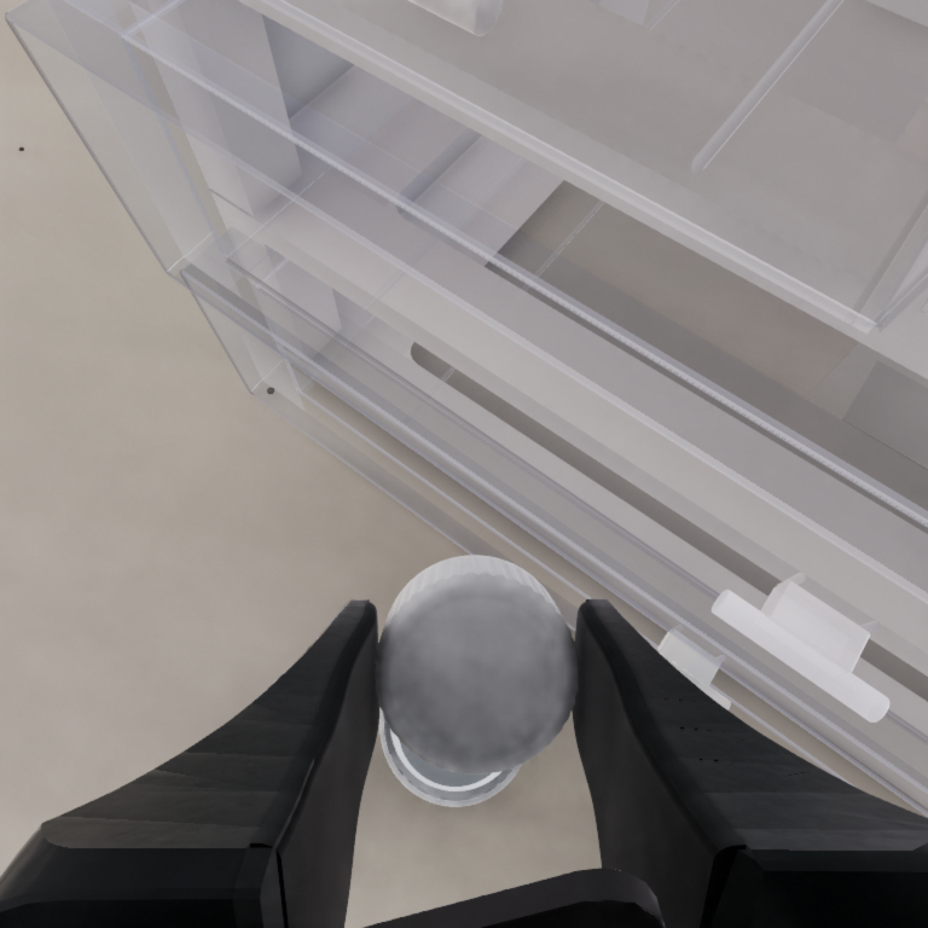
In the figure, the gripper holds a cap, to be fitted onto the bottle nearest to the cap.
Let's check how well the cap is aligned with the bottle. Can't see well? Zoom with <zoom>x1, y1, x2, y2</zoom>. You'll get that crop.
<zoom>320, 410, 750, 840</zoom>
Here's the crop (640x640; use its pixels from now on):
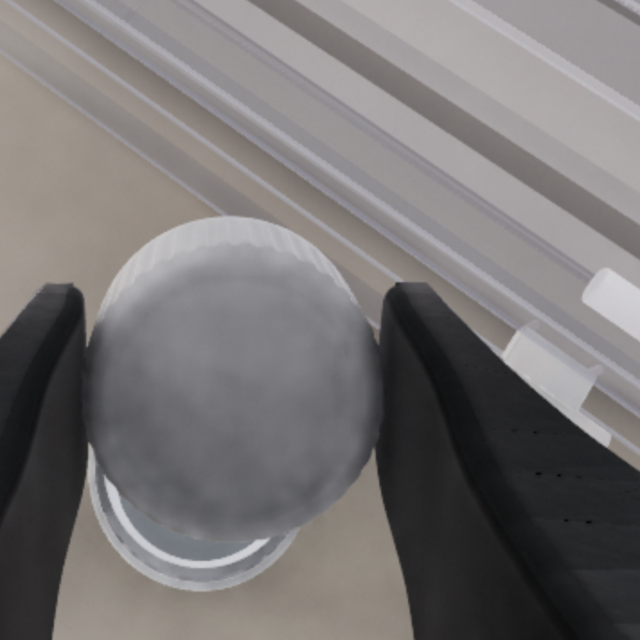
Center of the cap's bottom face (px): (228, 346)
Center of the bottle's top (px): (202, 457)
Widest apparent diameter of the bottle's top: 232 px
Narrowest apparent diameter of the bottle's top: 215 px
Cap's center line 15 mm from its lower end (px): (232, 388)
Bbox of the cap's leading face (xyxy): [94, 214, 361, 476]
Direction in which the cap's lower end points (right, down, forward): [-0.02, -0.06, 1.00]
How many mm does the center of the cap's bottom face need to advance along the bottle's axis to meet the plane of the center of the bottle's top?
Can't tell exactly when looking along the axis: about 11 to 27 mm. A side view would settle it.
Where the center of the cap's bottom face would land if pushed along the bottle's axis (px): (225, 363)
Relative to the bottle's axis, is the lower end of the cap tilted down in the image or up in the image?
Up
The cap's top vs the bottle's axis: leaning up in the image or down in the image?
Down
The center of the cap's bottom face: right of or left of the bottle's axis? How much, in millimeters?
Right, 3.3 mm
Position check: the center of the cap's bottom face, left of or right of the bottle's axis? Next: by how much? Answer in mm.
Right, 3.3 mm
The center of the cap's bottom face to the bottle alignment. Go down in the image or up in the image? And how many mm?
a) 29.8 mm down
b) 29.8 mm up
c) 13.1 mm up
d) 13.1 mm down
d
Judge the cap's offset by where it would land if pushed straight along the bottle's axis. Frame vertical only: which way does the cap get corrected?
Toward the bottom
